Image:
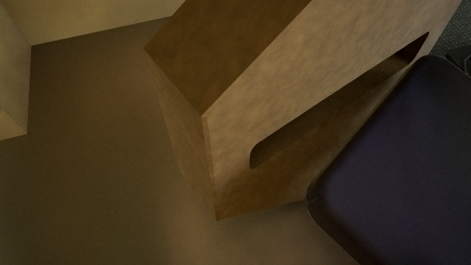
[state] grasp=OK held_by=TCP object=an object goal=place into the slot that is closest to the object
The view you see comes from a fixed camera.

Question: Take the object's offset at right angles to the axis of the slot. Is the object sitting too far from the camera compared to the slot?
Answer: No
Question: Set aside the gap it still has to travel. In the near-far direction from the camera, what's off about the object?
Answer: It's too near the camera.
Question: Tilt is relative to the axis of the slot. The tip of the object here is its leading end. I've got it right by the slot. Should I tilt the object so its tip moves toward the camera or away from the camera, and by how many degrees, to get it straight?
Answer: Tip away from the camera, 19°
